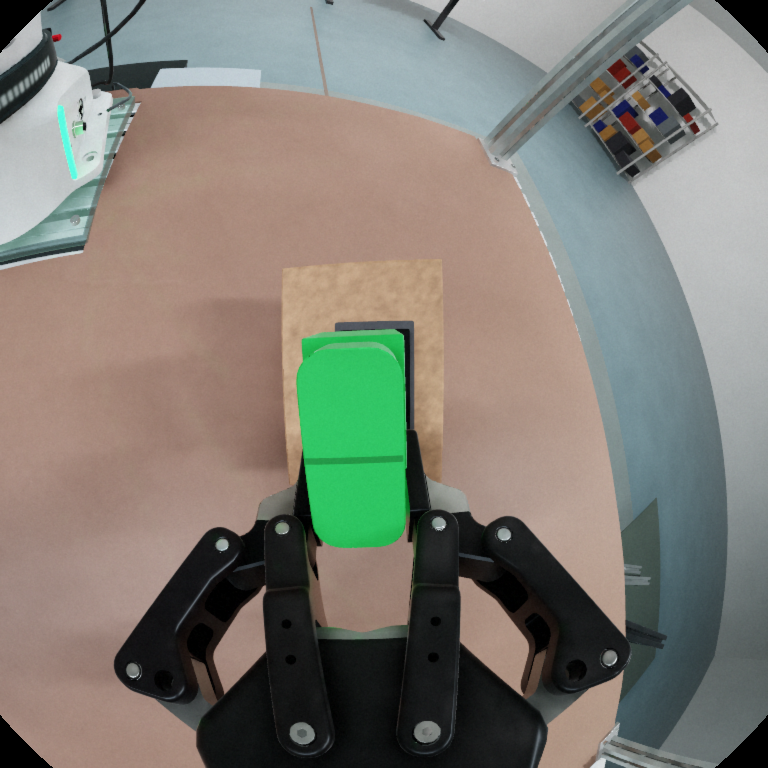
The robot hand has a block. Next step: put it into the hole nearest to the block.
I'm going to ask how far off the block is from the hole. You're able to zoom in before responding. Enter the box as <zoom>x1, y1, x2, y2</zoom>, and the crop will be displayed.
<zoom>190, 300, 480, 590</zoom>
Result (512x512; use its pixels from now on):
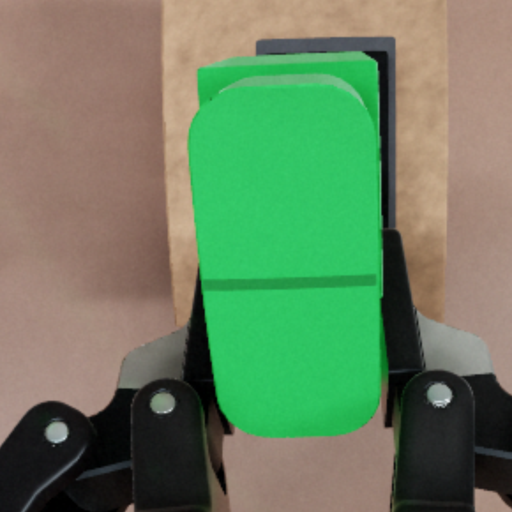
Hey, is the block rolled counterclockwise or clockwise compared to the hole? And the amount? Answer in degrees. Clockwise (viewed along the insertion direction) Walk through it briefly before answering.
Across its leading end, its midline runs from x=236, y=189 to x=368, y=184
Matched to the hole, that would run from x=236, y=188 to x=368, y=186
So it's rolled about 1° counterclockwise
Final answer: counterclockwise, 1 deg
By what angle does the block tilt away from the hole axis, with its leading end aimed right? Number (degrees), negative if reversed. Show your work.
Leading end at x=301, y=187
50 mm back along its center line: x=291, y=267
If it were straight, that would be at x=237, y=237
The difference has a component of 52.1 px right
At about 6.05 px/mm, that's 52.1 / 6.05 = 8.6 mm
Its tail end leans asin(8.6 / 50) = 10° that way, so its leading end points left
Final answer: -10
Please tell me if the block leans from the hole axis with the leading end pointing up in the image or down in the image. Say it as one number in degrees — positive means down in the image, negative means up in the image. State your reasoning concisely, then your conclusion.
Leading end at x=301, y=187
50 mm back along its center line: x=291, y=267
If it were straight, that would be at x=237, y=237
The difference has a component of 29.1 px down in the image
At about 6.03 px/mm, that's 29.1 / 6.03 = 4.8 mm
Its tail end leans asin(4.8 / 50) = 6° that way, so its leading end points up in the image
Final answer: -6
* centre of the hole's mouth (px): x=325, y=169
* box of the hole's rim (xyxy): [262, 50, 388, 284]
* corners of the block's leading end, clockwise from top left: x=227, y=57, x=364, y=51, x=370, y=304, x=247, y=309
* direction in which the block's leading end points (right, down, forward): [-0.03, -0.19, 0.98]
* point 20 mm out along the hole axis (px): x=312, y=180
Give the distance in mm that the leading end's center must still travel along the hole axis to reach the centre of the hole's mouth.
Unclear when looking along the axis: about 26 to 45 mm. A look from the side would settle it.
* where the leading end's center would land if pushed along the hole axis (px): x=325, y=169
